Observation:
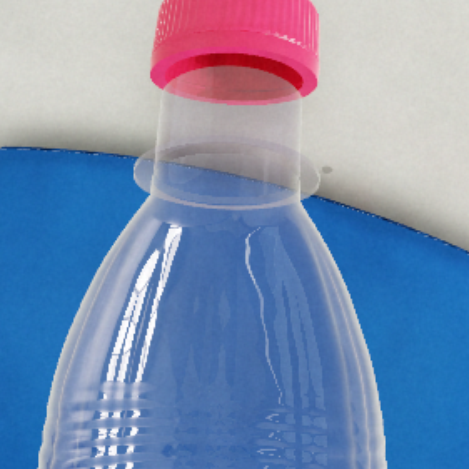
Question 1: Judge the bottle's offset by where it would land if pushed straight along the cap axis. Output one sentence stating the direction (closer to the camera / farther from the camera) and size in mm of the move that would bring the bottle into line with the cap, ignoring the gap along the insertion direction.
Move it 4.8 mm farther from the camera.

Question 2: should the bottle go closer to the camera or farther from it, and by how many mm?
farther from the camera, 4.8 mm

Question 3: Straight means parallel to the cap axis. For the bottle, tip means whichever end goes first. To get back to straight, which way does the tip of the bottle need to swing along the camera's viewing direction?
Toward the camera

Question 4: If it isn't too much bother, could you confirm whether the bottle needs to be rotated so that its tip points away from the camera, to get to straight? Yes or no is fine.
No

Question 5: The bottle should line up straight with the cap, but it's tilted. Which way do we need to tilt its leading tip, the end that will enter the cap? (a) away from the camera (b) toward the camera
b
